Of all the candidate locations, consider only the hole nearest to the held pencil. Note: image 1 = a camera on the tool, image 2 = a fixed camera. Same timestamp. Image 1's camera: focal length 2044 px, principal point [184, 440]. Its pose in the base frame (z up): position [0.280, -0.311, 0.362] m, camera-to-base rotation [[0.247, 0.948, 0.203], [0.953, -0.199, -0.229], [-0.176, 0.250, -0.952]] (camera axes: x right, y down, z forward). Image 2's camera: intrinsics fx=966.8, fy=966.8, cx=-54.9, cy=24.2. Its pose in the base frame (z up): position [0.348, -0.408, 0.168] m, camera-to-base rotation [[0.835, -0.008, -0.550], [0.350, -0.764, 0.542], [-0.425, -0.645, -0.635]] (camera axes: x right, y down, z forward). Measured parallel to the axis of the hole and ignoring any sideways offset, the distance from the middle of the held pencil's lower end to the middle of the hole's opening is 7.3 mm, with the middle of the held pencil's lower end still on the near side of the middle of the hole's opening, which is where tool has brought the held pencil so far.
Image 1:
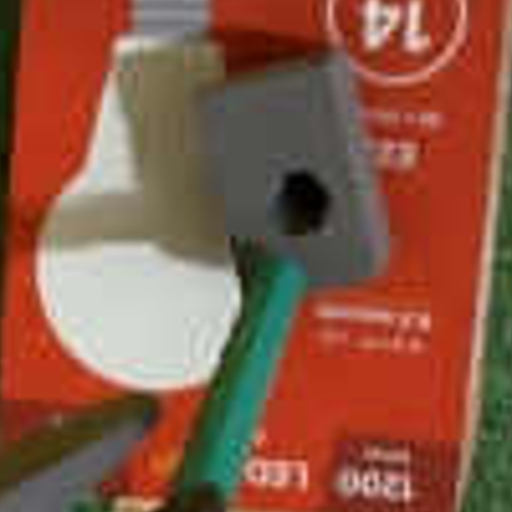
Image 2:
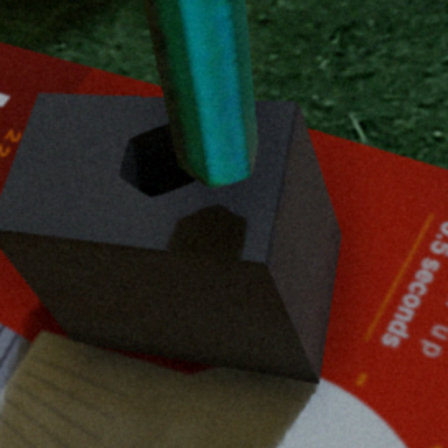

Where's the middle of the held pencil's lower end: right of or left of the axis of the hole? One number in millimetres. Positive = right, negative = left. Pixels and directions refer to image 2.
+5.2
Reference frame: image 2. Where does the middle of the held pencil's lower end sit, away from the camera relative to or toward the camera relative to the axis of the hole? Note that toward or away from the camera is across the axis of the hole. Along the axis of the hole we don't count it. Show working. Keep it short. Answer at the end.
Leading end at [218, 156], hole at [161, 159]
Gap along the axis ≈ 7.3 mm
Pushed straight in, it lands at [236, 197]
Its miss has a component of 64.5 px toward the camera
Scale that way ≈ 8.07 px/mm
Offset = 64.5 / 8.07 = 8.0 mm
So: toward
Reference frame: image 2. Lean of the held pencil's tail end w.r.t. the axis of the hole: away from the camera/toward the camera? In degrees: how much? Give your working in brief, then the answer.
Leading end at [218, 156]
20 mm back along its center line: [199, 29]
If it were straight, that would be at [158, 20]
The difference has a component of 22.7 px toward the camera
At about 8.93 px/mm, that's 22.7 / 8.93 = 2.5 mm
Its tail end leans asin(2.5 / 20) = 7° that way, so its leading end points away from the camera
So: toward, 7°
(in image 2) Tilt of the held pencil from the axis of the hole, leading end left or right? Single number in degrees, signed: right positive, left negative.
-7
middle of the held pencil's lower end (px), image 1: [278, 280]
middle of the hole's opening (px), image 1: [297, 203]
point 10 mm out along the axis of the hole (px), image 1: [287, 214]
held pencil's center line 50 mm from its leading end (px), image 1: [222, 433]
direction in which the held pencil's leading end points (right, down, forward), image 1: [0.17, -0.42, 0.89]
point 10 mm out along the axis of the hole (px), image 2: [133, 103]
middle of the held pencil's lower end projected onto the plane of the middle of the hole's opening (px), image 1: [285, 271]
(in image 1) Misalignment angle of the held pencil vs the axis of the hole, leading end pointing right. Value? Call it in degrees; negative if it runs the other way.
0
